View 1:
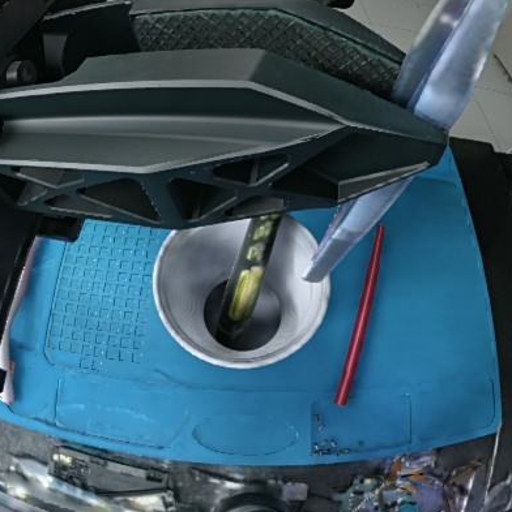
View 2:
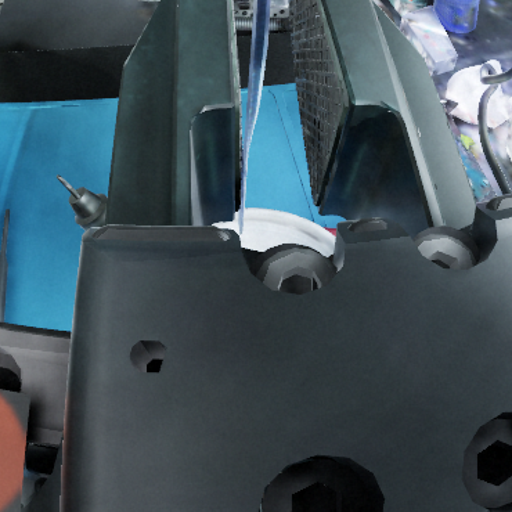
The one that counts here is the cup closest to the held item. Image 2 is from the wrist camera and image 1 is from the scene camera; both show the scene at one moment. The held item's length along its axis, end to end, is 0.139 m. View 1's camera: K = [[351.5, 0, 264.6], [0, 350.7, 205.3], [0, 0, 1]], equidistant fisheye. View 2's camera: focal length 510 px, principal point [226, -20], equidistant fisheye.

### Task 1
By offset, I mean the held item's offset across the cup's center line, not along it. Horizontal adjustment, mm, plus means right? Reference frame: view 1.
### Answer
-26.3 mm
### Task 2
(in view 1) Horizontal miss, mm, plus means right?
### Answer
26.3 mm
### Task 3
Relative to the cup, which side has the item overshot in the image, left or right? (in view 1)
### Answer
Right
